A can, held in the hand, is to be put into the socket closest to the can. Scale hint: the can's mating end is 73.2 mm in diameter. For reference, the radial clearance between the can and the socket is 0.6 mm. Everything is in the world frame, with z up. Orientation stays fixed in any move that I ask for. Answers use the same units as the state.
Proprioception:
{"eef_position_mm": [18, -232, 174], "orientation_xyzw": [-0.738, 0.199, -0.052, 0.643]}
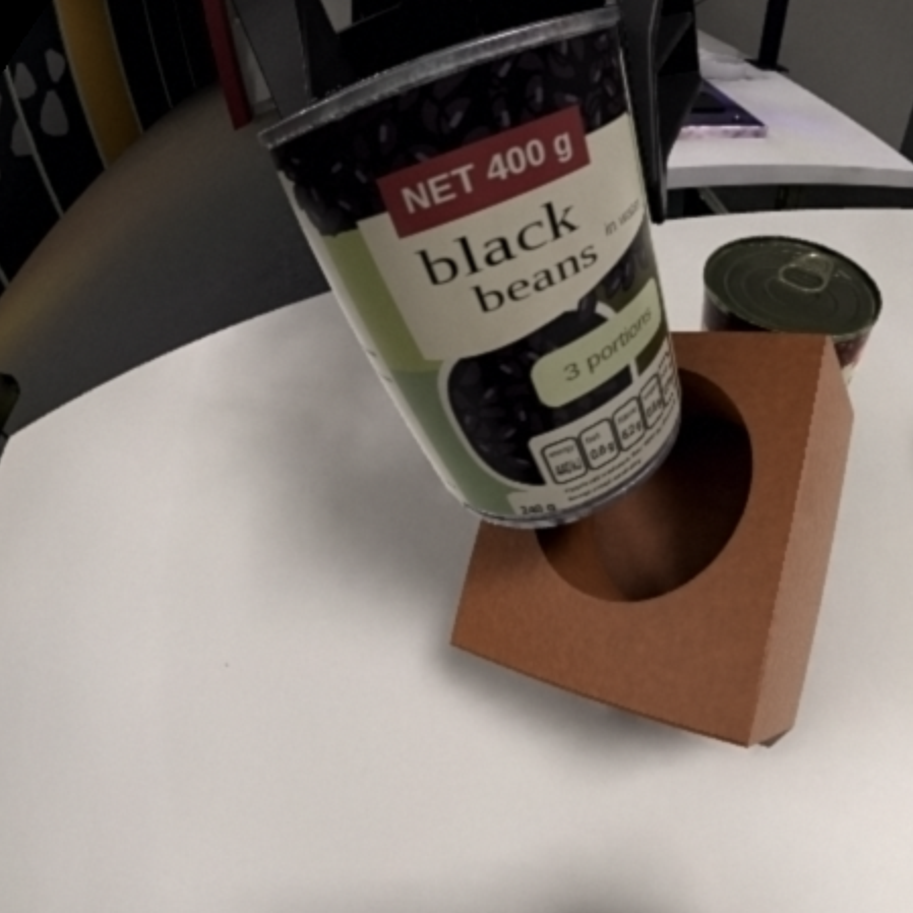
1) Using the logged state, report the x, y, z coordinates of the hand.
[18, -232, 174]
